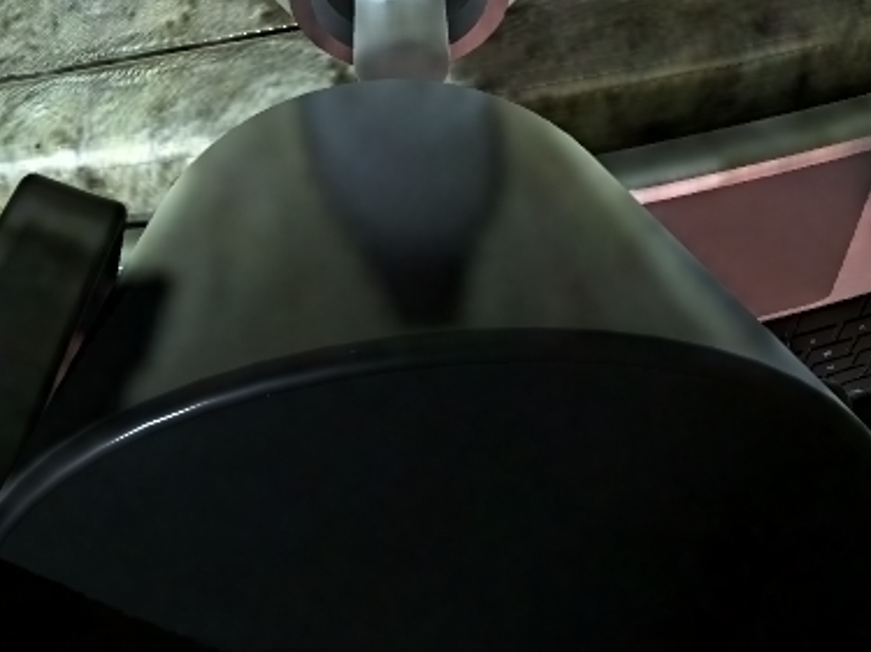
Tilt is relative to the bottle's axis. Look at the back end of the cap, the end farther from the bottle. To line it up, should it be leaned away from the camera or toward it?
Away
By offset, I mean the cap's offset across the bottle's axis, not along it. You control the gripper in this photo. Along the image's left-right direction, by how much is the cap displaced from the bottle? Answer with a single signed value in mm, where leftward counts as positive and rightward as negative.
+2 mm
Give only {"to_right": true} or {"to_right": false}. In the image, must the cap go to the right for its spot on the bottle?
{"to_right": true}
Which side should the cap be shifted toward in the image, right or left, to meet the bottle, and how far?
Right, 2 mm
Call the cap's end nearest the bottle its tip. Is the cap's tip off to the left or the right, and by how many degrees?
The left, 3.3°
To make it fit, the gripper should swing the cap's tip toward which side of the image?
Right
